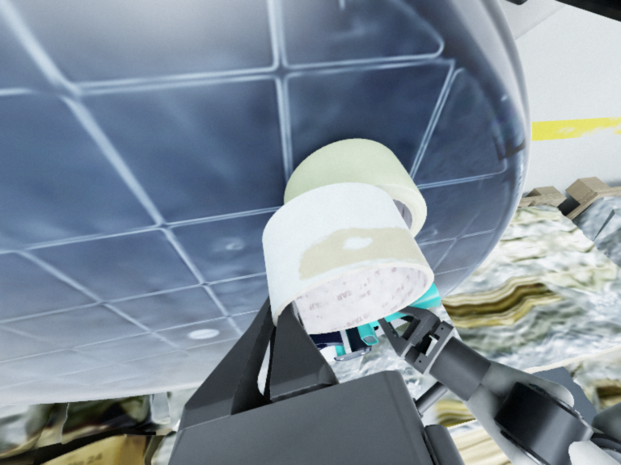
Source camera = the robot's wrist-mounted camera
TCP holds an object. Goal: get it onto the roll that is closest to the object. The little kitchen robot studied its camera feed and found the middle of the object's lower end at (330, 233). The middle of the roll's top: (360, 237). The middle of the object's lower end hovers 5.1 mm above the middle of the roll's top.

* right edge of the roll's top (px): (428, 212)
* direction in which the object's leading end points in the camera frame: [-0.21, -0.79, 0.58]
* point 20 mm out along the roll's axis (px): (370, 260)
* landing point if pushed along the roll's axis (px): (328, 227)

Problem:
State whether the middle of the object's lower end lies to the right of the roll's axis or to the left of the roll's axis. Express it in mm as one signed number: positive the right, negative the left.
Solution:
-18.3

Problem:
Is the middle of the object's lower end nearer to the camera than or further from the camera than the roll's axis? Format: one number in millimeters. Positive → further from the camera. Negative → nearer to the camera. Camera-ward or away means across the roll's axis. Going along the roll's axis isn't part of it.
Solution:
-25.1

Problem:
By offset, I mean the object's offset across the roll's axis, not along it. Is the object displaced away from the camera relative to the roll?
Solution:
No

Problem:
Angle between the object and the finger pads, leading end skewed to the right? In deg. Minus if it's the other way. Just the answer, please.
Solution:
1

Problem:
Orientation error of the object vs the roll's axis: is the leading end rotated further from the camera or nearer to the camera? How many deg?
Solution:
nearer, 1°
